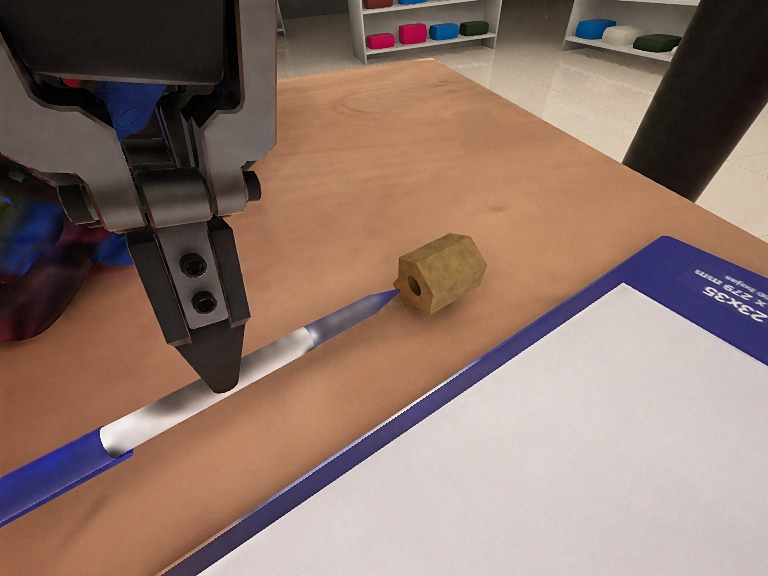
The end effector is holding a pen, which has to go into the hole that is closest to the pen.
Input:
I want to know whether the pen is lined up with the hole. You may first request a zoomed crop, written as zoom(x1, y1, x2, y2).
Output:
zoom(330, 230, 450, 350)
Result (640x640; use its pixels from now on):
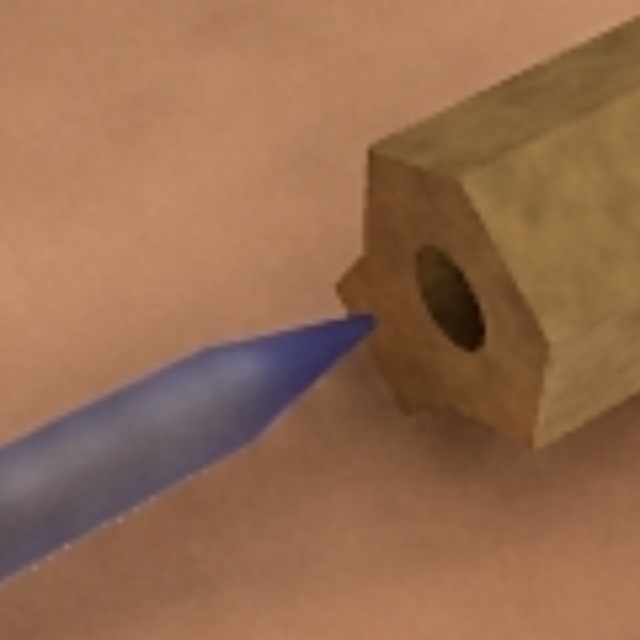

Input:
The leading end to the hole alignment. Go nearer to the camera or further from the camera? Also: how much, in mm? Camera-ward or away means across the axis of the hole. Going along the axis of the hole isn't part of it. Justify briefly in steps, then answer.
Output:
Leading end at (371, 319), hole at (448, 298)
Gap along the axis ≈ 5.7 mm
Pushed straight in, it lands at (424, 292)
Its miss has a component of 18.6 px further from the camera
Scale that way ≈ 4.66 px/mm
Offset = 18.6 / 4.66 = 4.0 mm
Answer: Nearer, 4.0 mm

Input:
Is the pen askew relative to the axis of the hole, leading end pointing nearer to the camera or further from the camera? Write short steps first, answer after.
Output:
If it were straight, the pen would be seen about 68° from end-on
It's seen about 60° from end-on
Its tail end leans 68 - 60 = 8° nearer to the camera, so its leading end points further from the camera
Answer: Further

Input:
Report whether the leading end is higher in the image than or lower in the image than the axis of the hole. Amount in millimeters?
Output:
Higher, 1.5 mm

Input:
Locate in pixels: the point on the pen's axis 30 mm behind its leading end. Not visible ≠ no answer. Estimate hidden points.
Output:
(82, 471)

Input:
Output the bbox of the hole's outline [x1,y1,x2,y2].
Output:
[413, 243, 485, 352]

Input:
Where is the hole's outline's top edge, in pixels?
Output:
(420, 245)

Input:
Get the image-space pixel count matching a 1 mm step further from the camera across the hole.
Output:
4.8
